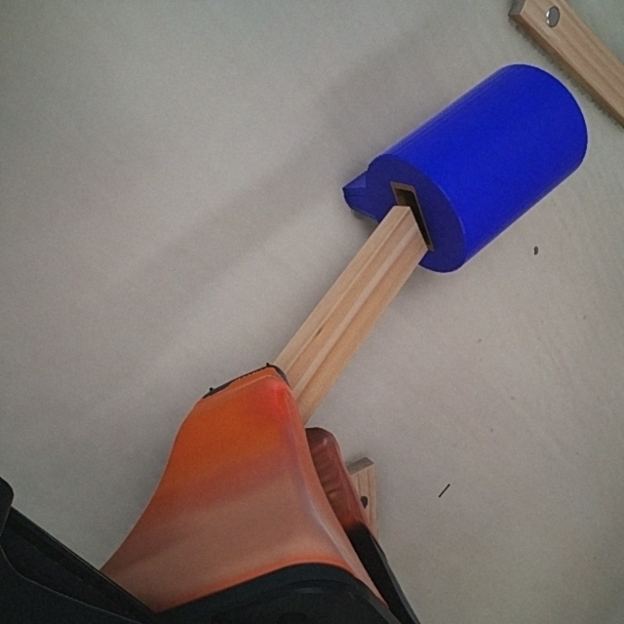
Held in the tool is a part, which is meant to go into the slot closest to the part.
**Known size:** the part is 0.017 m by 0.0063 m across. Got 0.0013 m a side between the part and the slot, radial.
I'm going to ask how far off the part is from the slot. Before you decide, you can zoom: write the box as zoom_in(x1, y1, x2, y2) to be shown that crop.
zoom_in(230, 70, 530, 370)
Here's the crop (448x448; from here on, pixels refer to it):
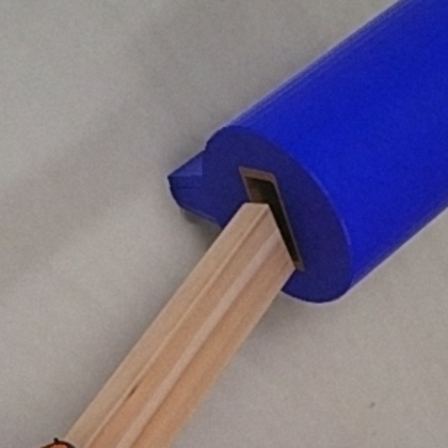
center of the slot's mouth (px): (272, 219)
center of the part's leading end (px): (270, 235)
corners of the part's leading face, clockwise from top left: (243, 202), (269, 203), (297, 268), (271, 265)
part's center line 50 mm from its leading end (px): (136, 419)
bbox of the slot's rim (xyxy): [244, 175, 299, 262]
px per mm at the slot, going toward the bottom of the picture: 4.9
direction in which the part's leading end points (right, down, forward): [0.55, -0.72, 0.43]
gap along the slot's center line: 4 mm
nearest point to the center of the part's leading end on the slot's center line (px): (259, 229)
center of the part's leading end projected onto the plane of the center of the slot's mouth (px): (283, 225)
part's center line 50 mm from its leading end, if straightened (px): (83, 382)
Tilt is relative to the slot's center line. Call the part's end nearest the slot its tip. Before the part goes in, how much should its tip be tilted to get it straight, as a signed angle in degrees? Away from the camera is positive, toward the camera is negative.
-8.4°
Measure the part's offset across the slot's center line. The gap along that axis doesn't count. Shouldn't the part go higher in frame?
Yes
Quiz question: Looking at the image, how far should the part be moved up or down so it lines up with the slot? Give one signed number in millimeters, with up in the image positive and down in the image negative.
+2 mm
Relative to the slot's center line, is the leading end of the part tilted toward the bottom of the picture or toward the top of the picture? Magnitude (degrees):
up, 12.7 degrees
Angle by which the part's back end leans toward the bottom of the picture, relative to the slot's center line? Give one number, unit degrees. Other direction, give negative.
+12.7
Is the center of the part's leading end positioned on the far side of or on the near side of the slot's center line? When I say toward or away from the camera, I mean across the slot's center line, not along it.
near side
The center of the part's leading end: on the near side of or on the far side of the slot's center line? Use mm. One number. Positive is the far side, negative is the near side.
-2
